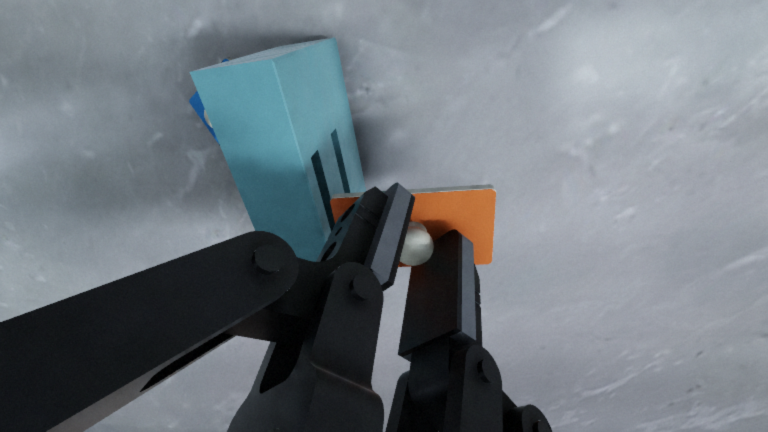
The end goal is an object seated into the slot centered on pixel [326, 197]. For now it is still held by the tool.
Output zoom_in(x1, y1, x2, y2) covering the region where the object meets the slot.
zoom_in(290, 130, 560, 400)
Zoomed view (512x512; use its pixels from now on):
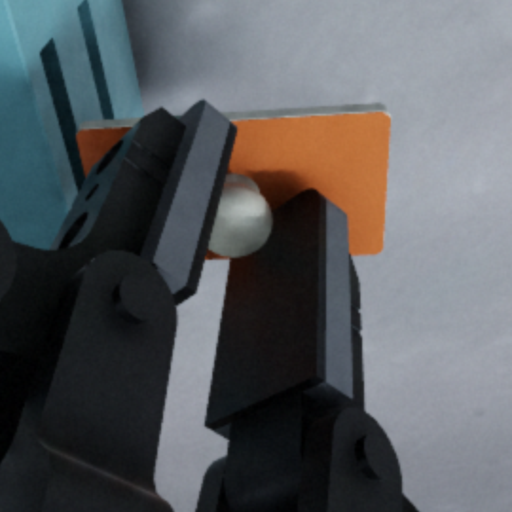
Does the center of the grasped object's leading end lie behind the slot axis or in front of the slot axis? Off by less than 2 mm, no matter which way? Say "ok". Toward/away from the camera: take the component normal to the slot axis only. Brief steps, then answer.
Leading end at (91, 195), slot at (68, 127)
Gap along the axis ≈ 5.2 mm
Pushed straight in, it lands at (65, 196)
Its miss has a component of 6.6 px toward the viewer
Scale that way ≈ 1.96 px/mm
Offset = 6.6 / 1.96 = 3.4 mm
Answer: In front
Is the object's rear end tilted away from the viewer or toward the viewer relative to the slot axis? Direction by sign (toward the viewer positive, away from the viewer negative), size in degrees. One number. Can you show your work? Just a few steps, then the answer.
If it were straight, the object would be seen about 70° from end-on
It's seen about 74° from end-on
Its rear end leans 74 - 70 = 4° away from the viewer, so its leading end points toward the viewer
Answer: -4
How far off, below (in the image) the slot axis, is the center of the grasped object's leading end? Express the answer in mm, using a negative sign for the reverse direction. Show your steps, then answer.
Leading end at (91, 195), slot at (68, 127)
Gap along the axis ≈ 5.2 mm
Pushed straight in, it lands at (65, 196)
Its miss has a component of 68.8 px toward the bottom of the picture
Scale that way ≈ 5.23 px/mm
Offset = 68.8 / 5.23 = 13.2 mm
Answer: 13.2
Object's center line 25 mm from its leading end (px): (225, 190)
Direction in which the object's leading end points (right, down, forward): [-0.99, 0.05, 0.14]
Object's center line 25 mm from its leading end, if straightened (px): (224, 190)
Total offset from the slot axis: 13.6 mm
